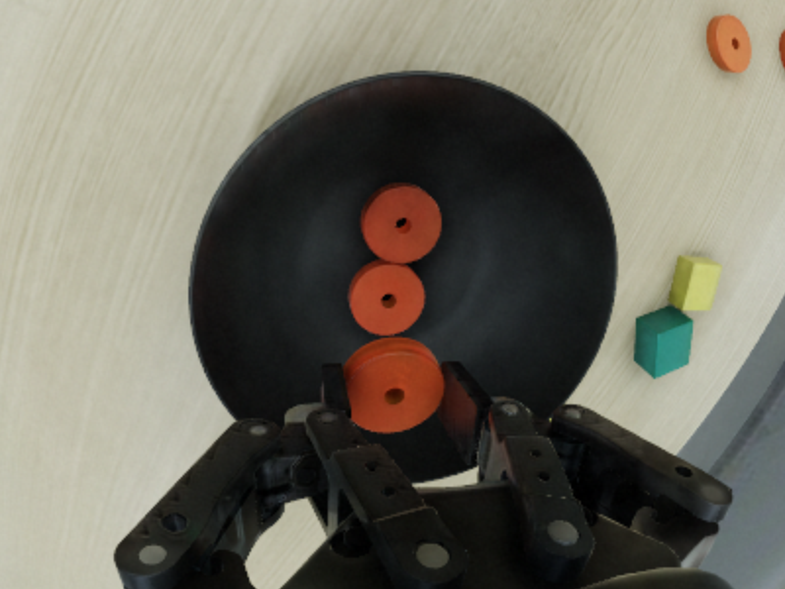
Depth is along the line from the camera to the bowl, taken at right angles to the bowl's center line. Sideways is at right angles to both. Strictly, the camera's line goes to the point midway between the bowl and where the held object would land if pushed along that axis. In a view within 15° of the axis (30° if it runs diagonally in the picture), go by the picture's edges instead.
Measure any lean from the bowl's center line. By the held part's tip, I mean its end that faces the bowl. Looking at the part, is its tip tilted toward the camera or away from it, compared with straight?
toward
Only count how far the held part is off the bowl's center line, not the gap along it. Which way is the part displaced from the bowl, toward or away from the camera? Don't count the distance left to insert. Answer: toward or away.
away
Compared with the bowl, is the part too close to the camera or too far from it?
Too far
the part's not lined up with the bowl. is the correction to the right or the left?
to the right
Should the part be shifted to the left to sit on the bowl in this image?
No
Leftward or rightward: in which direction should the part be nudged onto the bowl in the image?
Rightward
